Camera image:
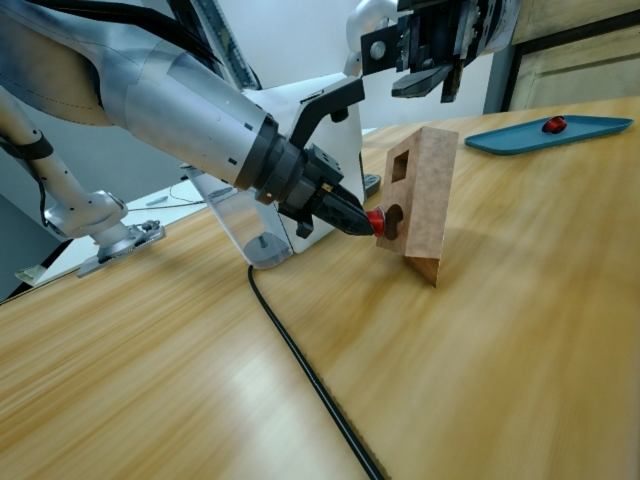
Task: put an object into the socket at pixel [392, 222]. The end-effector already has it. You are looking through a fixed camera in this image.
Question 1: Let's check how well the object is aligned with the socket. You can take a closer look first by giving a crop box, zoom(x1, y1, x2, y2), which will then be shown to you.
zoom(330, 180, 430, 280)
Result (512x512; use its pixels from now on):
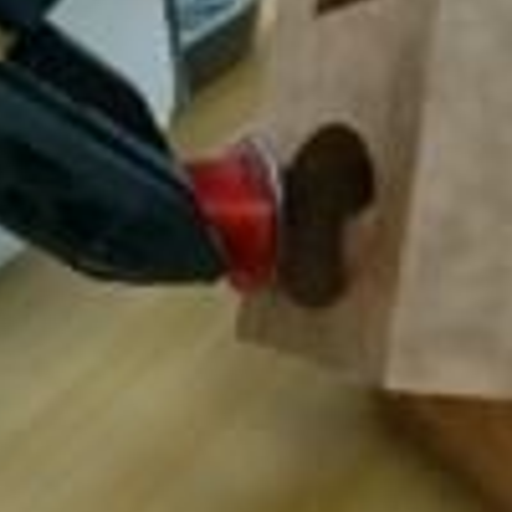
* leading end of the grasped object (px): (249, 215)
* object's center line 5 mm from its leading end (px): (228, 215)
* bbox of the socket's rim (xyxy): [274, 122, 374, 312]
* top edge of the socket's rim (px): (333, 121)
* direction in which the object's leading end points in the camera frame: [0.99, -0.04, 0.13]
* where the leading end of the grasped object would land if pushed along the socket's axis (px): (265, 216)
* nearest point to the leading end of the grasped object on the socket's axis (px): (302, 216)
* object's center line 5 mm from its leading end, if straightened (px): (229, 213)

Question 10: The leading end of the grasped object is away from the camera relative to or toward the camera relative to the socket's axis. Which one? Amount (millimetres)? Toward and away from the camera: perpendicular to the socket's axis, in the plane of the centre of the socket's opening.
away, 24.5 mm

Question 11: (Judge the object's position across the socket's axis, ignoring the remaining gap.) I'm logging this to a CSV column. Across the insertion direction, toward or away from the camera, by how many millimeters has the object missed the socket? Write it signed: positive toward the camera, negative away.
-24.5
